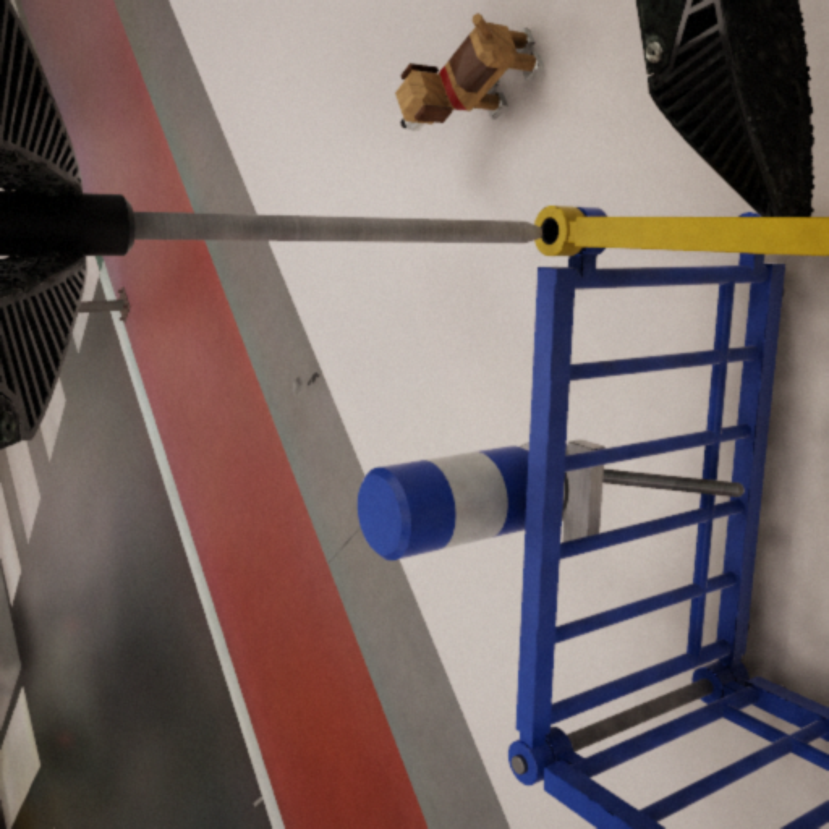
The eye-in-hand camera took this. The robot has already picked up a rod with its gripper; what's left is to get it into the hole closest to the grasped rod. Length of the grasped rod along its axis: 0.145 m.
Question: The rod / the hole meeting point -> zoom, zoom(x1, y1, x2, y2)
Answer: zoom(440, 130, 610, 300)
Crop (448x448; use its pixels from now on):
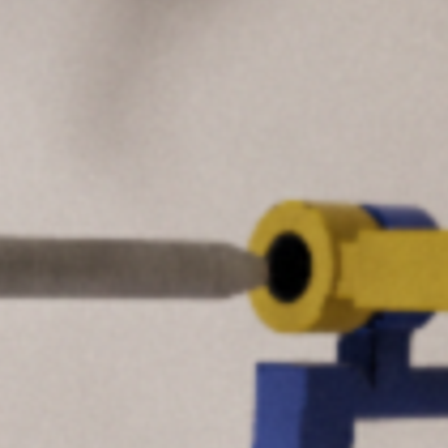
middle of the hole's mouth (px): (287, 267)
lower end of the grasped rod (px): (258, 271)
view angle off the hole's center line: 47°
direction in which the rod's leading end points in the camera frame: [0.87, -0.08, 0.48]
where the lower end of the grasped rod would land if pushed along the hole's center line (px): (302, 272)
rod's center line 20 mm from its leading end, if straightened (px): (109, 270)
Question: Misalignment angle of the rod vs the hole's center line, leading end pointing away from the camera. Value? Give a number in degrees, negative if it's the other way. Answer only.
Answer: -5
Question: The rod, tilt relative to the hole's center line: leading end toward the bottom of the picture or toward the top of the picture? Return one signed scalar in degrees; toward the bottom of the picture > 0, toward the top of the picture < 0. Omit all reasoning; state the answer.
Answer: 0
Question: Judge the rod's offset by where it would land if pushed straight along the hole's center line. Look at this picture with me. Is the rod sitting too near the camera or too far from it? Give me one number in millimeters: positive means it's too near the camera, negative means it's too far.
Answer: +2 mm
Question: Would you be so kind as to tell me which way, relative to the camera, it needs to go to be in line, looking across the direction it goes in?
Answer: Away from the camera
